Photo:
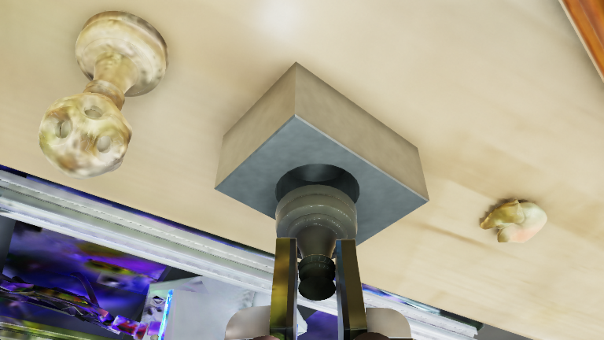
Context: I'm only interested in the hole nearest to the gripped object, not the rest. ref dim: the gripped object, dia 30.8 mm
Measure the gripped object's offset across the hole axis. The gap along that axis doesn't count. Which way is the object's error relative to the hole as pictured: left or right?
Left
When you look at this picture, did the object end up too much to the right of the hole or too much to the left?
left
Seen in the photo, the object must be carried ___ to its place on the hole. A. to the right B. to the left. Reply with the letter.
A
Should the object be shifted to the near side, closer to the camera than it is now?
Yes
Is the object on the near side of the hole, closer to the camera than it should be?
No
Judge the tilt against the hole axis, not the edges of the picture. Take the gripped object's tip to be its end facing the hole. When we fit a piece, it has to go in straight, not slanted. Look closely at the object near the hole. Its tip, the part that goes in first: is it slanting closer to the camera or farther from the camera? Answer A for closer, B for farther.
B
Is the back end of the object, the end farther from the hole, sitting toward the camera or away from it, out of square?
Toward the camera
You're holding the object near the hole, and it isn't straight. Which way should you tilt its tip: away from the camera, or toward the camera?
toward
